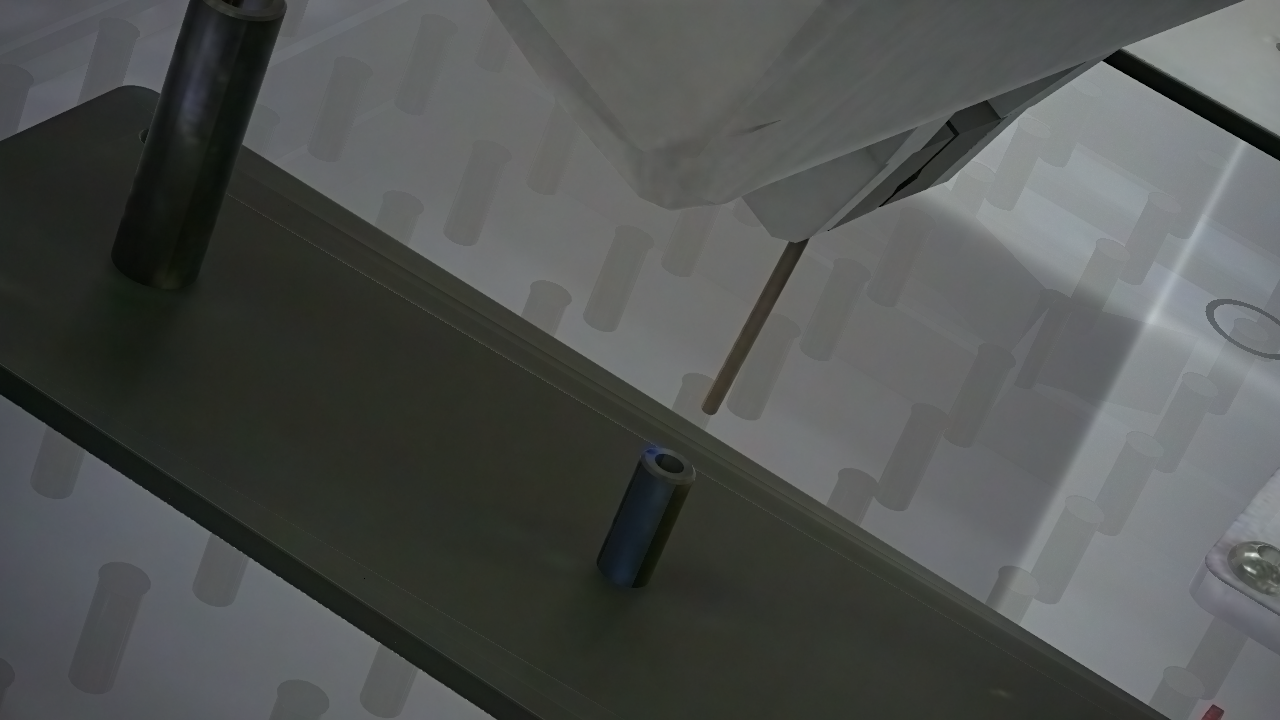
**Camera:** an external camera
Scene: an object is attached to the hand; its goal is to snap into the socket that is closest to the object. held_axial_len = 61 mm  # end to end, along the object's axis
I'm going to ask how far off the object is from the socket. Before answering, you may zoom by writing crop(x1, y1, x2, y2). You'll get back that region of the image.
crop(520, 130, 890, 500)
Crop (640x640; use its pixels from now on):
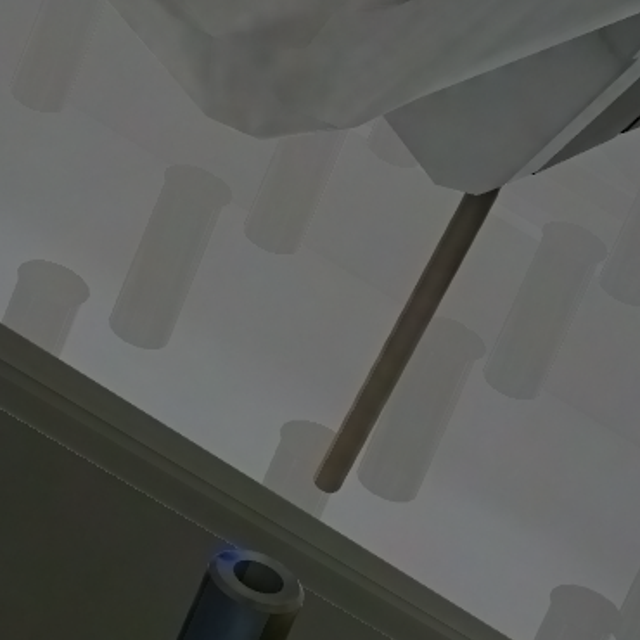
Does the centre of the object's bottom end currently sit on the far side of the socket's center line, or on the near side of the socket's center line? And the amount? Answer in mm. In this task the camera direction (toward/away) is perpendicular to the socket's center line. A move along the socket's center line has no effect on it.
Far side, 2.8 mm
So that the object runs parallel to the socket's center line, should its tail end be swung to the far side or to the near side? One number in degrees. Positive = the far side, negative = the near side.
1.8
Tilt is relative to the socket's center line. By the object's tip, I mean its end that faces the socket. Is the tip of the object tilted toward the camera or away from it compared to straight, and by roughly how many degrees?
Away from the camera, 1.8°
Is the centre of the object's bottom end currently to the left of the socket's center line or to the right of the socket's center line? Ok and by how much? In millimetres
Right, 1.7 mm
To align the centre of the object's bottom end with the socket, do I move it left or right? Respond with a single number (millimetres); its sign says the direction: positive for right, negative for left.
-1.7
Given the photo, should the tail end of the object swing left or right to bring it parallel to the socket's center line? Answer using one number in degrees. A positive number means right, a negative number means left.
-3.9
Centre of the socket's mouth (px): (258, 577)
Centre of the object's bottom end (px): (325, 485)
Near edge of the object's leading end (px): (322, 492)
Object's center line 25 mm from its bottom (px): (477, 202)
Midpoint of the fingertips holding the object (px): (495, 73)
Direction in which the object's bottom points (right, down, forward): [-0.39, 0.75, 0.54]
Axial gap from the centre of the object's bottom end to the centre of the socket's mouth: 7.2 mm
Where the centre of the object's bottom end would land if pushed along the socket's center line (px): (289, 567)
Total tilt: 4.3°
